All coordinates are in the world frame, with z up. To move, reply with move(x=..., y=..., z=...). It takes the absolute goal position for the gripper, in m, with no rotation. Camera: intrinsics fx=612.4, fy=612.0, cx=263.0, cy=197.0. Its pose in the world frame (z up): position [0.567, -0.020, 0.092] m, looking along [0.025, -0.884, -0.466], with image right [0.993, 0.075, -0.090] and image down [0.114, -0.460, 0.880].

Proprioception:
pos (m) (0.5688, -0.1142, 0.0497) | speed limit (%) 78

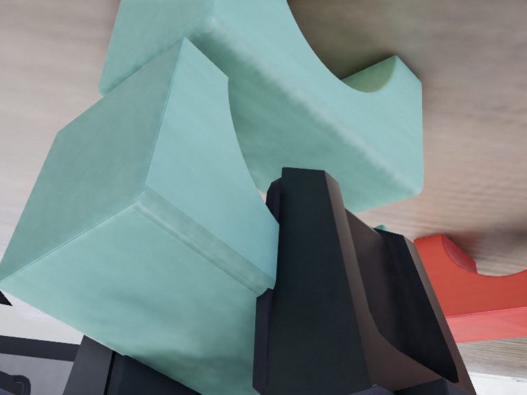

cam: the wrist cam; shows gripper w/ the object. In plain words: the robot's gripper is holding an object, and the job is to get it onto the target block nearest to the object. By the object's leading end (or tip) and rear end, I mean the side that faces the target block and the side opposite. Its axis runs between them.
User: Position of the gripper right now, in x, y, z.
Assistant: (0.5688, -0.1142, 0.0497)

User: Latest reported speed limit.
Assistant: 78%

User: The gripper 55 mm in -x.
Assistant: move(x=0.5138, y=-0.1142, z=0.0497)
